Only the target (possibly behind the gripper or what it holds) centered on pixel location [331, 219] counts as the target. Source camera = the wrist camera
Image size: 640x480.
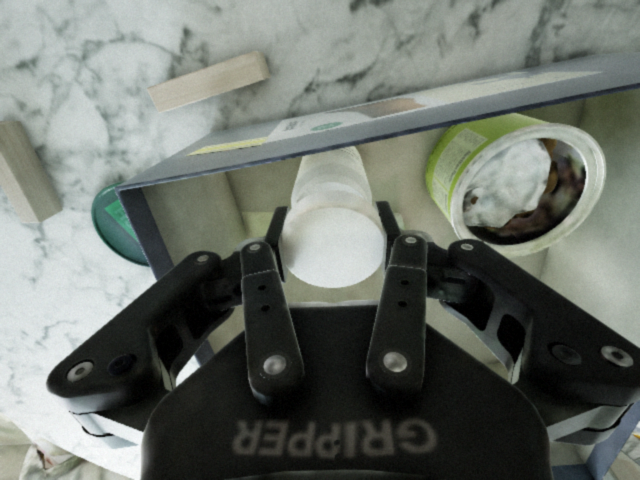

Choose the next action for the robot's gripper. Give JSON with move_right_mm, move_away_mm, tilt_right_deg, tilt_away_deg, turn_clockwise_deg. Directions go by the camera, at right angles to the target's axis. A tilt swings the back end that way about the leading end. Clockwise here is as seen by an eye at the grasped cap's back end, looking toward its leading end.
{"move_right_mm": -0.4, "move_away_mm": 0.6, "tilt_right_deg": -1, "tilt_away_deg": -6, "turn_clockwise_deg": 0}

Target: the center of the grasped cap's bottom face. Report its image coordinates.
(332,234)

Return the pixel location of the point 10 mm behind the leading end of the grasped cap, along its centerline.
(332,247)

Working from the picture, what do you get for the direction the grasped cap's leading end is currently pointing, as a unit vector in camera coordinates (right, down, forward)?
[0.01, -0.60, 0.80]

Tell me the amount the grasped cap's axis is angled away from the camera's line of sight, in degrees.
36 deg

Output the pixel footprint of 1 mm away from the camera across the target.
1.7

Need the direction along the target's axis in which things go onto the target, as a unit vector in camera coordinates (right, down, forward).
[0.03, -0.52, 0.86]

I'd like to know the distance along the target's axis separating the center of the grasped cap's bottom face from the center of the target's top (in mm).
16.7 mm

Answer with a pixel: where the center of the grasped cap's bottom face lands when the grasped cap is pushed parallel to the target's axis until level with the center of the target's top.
(332,218)

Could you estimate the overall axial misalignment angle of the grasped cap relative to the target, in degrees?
6 deg
